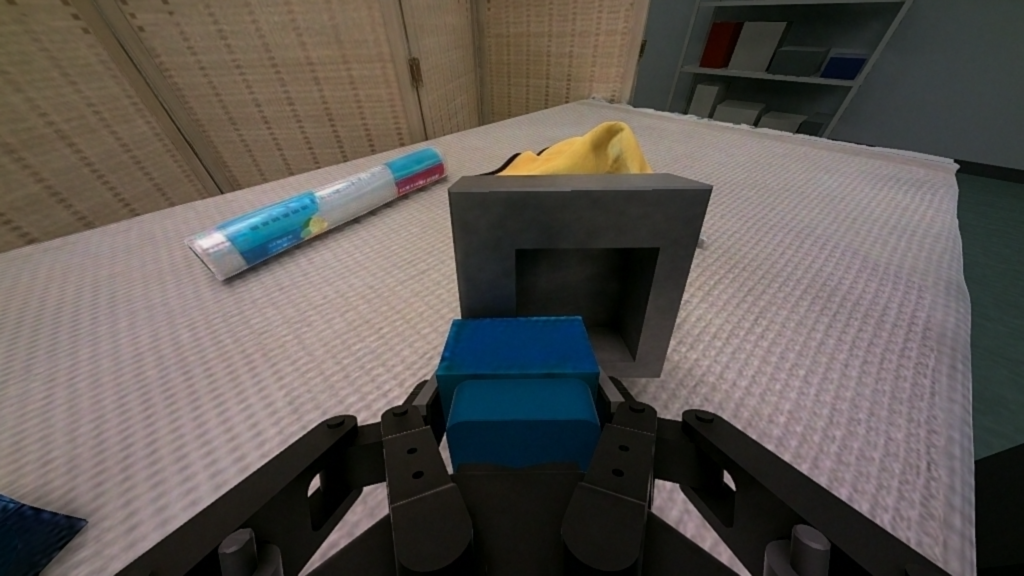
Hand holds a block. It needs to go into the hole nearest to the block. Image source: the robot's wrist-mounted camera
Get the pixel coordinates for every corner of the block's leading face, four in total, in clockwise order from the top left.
(452, 318), (581, 316), (572, 408), (466, 409)

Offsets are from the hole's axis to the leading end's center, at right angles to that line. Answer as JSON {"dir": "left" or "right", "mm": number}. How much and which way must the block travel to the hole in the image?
{"dir": "right", "mm": 36.3}

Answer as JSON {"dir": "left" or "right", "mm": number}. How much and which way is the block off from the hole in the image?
{"dir": "left", "mm": 36.3}

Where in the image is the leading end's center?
(518, 367)

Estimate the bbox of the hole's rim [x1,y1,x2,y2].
[514, 247, 660, 362]

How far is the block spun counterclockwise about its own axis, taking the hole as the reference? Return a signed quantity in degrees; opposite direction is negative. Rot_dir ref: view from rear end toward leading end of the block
1

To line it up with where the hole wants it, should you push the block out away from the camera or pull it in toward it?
Pull in

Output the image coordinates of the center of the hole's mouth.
(580, 311)

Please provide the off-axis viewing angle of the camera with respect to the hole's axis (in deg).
34

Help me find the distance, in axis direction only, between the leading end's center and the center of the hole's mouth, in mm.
4.1

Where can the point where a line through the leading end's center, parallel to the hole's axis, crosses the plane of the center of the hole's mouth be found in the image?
(518, 362)

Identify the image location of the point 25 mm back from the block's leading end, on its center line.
(518, 404)

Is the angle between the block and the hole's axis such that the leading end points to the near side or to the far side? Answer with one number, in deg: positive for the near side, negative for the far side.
1
